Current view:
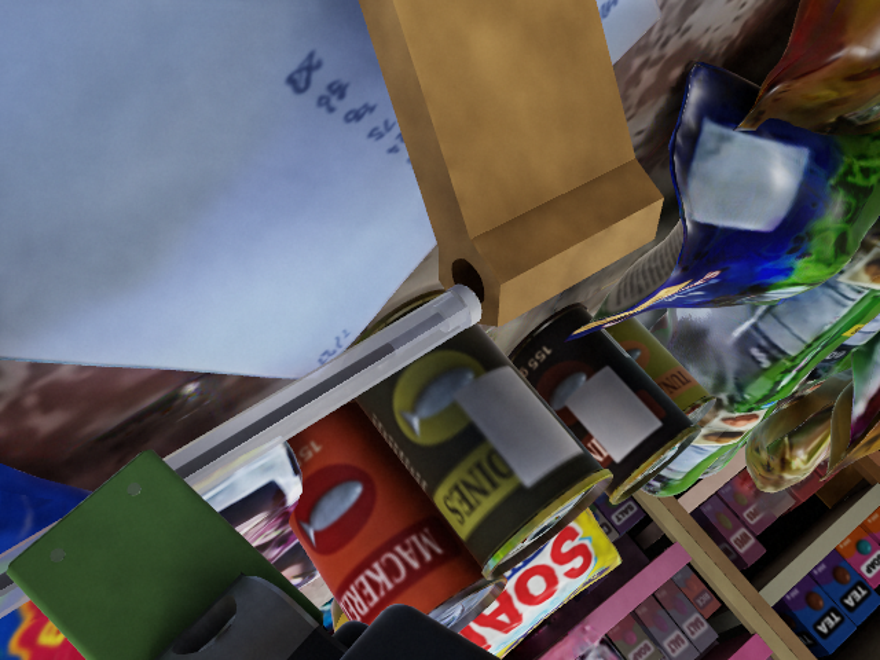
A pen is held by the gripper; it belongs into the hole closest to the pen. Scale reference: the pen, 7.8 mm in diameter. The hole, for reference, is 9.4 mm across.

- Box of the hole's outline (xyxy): [451, 258, 484, 305]
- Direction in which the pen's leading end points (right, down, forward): [0.76, -0.47, 0.44]
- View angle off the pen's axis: 61 deg
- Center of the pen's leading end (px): (469, 301)
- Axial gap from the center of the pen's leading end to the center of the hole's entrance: 3 mm
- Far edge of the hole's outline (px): (456, 288)
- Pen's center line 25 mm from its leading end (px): (357, 369)

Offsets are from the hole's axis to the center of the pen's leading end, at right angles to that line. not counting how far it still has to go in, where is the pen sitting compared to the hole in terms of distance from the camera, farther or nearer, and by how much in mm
nearer, 2 mm

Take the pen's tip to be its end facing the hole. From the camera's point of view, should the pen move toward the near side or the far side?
Toward the far side.
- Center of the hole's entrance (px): (467, 282)
